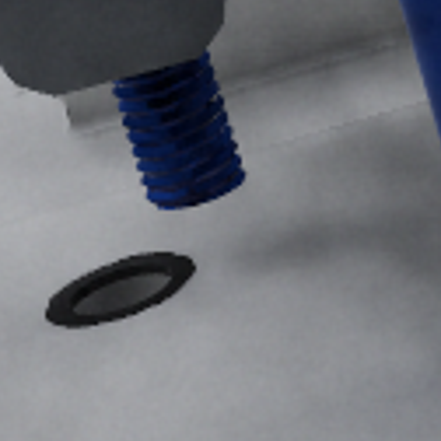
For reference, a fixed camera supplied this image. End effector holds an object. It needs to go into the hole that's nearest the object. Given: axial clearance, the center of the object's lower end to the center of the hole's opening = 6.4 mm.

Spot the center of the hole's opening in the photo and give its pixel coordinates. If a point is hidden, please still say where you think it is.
(120, 289)
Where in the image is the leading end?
(196, 189)
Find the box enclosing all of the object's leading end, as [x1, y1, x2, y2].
[147, 167, 246, 211]
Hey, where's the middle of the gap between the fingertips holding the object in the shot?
(134, 13)
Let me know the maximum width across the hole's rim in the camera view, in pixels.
109 px
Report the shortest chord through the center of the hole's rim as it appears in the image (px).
38 px
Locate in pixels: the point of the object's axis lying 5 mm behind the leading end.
(178, 132)
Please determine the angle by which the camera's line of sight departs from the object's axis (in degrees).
72°
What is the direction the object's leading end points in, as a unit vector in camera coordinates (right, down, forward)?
[0.28, 0.88, 0.39]
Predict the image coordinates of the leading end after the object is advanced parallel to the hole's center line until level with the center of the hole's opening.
(220, 260)
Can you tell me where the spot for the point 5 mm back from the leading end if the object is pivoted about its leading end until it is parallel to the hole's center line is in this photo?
(178, 132)
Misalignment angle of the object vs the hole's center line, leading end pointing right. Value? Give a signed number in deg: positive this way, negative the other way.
-1
